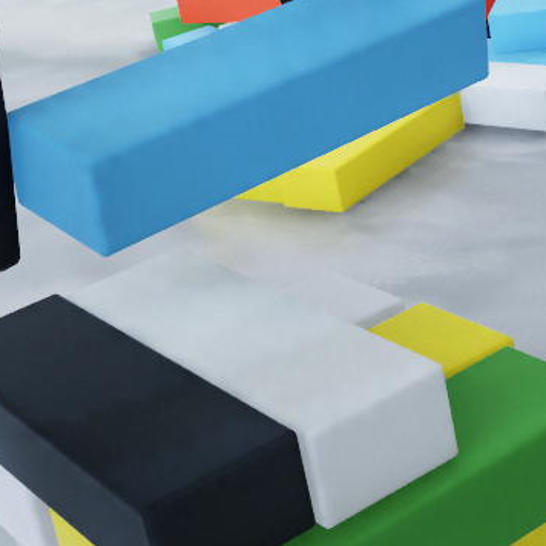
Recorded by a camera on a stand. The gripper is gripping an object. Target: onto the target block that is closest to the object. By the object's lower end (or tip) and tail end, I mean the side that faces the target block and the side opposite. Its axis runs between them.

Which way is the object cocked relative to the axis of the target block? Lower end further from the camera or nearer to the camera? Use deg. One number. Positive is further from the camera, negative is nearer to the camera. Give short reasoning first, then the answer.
If it were straight, the object would be seen about 72° from end-on
It's seen about 64° from end-on
Its tail end leans 72 - 64 = 8° nearer to the camera, so its lower end points further from the camera
So: 8

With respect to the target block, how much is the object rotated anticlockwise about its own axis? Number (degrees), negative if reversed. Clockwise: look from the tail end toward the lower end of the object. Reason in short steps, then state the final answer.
Across its lower end, its midline runs from [58, 232] to [440, 60]
Matched to the target block, that would run from [52, 227] to [447, 62]
So it's rolled about 3° anticlockwise
So: 3

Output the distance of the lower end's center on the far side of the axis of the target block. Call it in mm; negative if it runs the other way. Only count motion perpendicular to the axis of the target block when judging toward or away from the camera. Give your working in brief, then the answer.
Lower end at [266, 138], target block at [401, 351]
Gap along the axis ≈ 28.7 mm
Pushed straight on, it lands at [317, 380]
Its miss has a component of 11.6 px nearer to the camera
Scale that way ≈ 4.2 px/mm
Offset = 11.6 / 4.2 = 2.8 mm
So: -2.8

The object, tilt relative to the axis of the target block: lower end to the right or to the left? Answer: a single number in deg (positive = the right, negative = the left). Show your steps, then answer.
Lower end at [266, 138]
10 mm back along its center line: [255, 51]
If it were straight, that would be at [247, 48]
The difference has a component of 8.0 px to the right
At about 9.7 px/mm, that's 8.0 / 9.7 = 0.8 mm
Its tail end leans asin(0.8 / 10) = 5° that way, so its lower end points to the left
So: -5
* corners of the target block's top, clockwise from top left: [288, 367], [421, 298], [517, 335], [379, 412]
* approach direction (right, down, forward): [0.19, 0.94, 0.27]
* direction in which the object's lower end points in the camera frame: [0.10, 0.91, 0.39]
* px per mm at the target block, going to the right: 8.9
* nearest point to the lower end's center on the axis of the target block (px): [355, 112]
